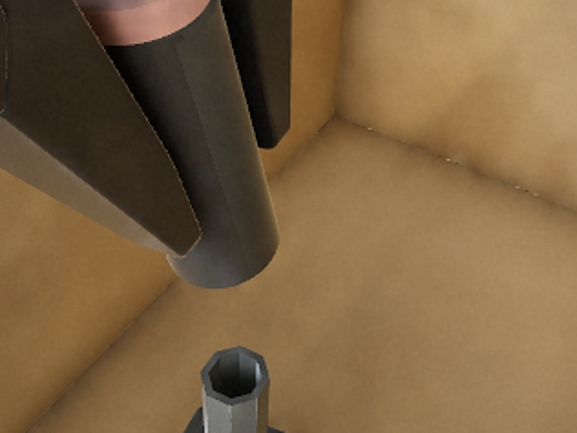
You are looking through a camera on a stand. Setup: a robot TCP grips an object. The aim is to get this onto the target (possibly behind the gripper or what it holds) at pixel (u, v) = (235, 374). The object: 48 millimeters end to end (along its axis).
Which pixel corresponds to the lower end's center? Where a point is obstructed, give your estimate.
(223, 240)
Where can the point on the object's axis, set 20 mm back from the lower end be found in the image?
(192, 151)
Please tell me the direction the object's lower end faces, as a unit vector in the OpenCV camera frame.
[0.05, 0.64, 0.77]
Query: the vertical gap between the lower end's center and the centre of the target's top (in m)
0.036
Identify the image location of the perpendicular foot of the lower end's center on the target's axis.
(233, 243)
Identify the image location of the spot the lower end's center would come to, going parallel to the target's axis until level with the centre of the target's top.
(227, 372)
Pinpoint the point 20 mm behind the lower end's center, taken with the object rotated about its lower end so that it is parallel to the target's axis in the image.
(221, 138)
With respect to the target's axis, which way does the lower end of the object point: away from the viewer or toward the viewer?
Away
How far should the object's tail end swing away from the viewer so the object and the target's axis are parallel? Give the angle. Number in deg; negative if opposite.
6
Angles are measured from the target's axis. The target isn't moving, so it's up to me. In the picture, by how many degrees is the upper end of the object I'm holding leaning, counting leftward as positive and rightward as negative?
11°
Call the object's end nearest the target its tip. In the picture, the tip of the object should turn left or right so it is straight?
left
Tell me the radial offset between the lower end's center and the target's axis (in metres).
0.002
